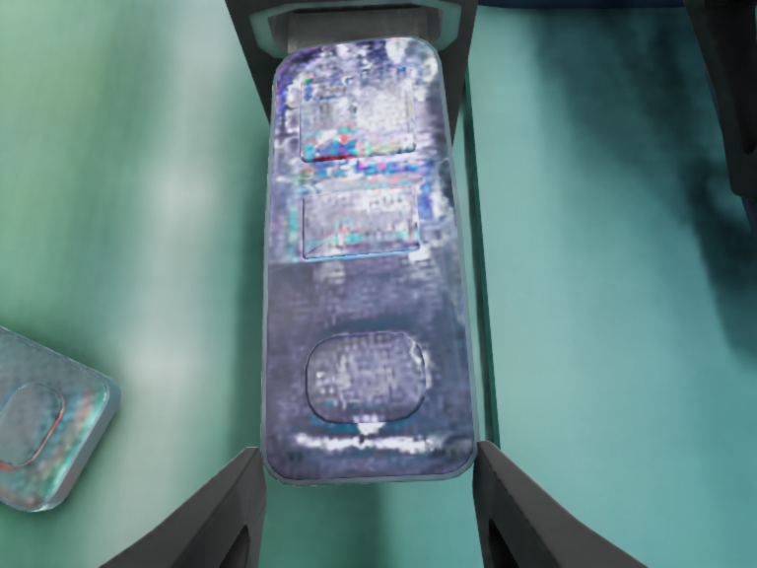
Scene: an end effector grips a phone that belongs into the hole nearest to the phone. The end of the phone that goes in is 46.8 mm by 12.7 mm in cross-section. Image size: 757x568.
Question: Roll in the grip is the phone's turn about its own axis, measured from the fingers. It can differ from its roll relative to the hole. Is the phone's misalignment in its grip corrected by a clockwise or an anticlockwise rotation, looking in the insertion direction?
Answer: Clockwise
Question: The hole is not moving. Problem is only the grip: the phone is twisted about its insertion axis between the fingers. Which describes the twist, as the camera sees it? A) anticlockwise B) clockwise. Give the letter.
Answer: A
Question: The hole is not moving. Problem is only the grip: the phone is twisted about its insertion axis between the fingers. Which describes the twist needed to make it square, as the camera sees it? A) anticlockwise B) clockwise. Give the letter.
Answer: B
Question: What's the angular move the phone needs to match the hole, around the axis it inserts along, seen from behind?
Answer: 5 degrees clockwise
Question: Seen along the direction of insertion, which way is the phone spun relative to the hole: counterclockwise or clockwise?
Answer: It's spun counterclockwise.
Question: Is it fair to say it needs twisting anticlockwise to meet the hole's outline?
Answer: No
